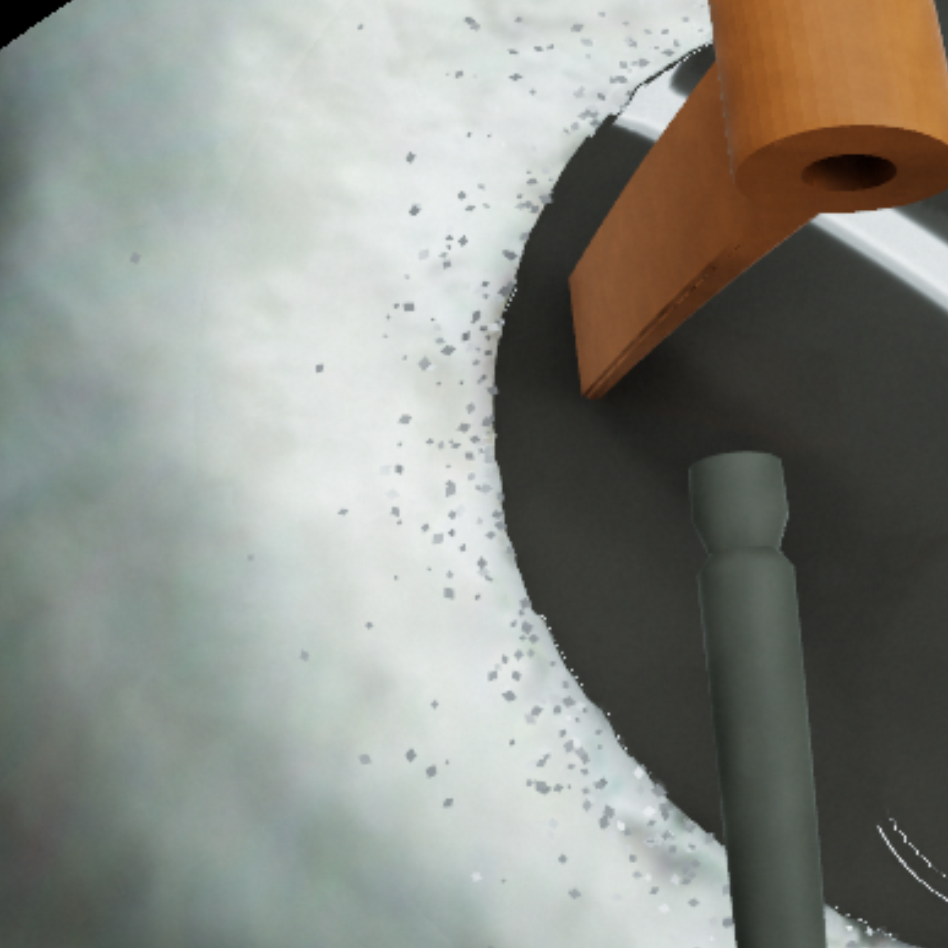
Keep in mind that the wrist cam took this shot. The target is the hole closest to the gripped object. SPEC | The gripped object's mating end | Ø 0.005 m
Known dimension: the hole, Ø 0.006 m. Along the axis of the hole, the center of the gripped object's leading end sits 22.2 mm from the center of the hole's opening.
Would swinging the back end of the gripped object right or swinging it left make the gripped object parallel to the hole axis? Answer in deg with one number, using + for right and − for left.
0

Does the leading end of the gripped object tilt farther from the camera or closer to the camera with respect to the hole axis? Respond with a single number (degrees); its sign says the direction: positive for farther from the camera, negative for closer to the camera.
9

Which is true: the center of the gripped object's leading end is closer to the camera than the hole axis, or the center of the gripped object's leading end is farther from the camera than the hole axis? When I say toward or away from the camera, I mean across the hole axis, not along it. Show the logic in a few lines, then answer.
Leading end at (734, 465), hole at (849, 173)
Gap along the axis ≈ 22.2 mm
Pushed straight in, it lands at (693, 119)
Its miss has a component of 68.8 px closer to the camera
Scale that way ≈ 7.03 px/mm
Offset = 68.8 / 7.03 = 9.8 mm
=> closer

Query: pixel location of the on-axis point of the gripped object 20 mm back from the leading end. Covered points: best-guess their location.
(770, 830)

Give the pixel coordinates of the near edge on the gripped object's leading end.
(729, 452)

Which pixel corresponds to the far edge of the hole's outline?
(848, 191)

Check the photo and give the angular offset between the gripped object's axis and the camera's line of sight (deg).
73°

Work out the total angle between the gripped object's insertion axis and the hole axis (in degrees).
9°
